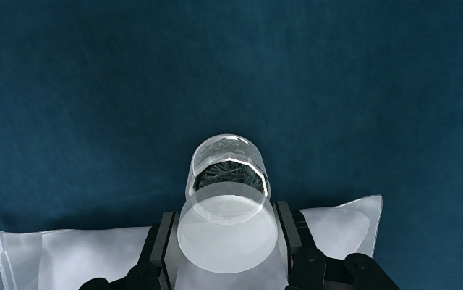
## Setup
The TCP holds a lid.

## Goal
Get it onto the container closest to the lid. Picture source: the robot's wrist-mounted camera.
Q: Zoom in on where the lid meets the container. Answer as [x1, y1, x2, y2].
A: [160, 100, 340, 280]
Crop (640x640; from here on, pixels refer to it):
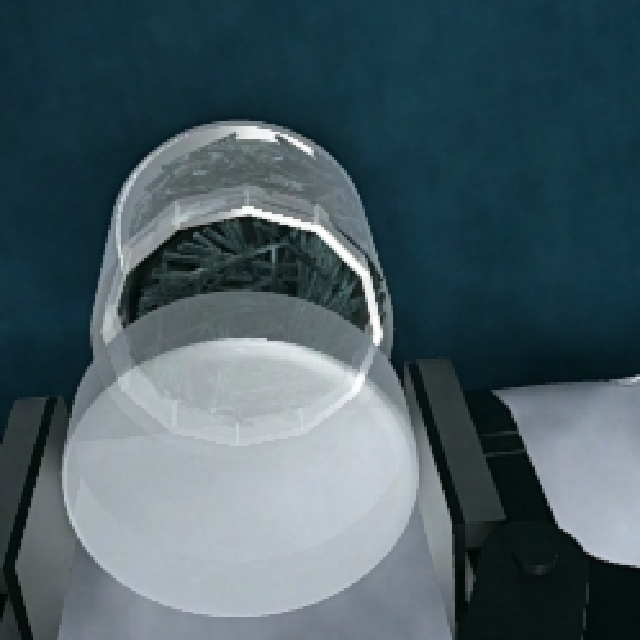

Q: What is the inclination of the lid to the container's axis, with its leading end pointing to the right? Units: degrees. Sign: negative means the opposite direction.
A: 0

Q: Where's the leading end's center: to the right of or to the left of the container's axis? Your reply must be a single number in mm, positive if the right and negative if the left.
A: -1

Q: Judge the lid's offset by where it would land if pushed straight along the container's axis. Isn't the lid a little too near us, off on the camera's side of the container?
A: No

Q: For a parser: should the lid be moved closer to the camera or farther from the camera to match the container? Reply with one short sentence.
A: It should be moved closer to the camera.
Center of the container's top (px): [242, 333]
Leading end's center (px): [240, 435]
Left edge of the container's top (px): [103, 339]
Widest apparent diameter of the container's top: 274 px
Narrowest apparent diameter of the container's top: 231 px
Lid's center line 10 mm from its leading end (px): [241, 478]
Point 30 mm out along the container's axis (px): [247, 449]
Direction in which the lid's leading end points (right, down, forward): [-0.03, -0.42, 0.91]
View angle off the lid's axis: 39°
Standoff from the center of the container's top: 15 mm
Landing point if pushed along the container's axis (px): [238, 378]
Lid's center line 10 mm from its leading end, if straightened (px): [241, 477]
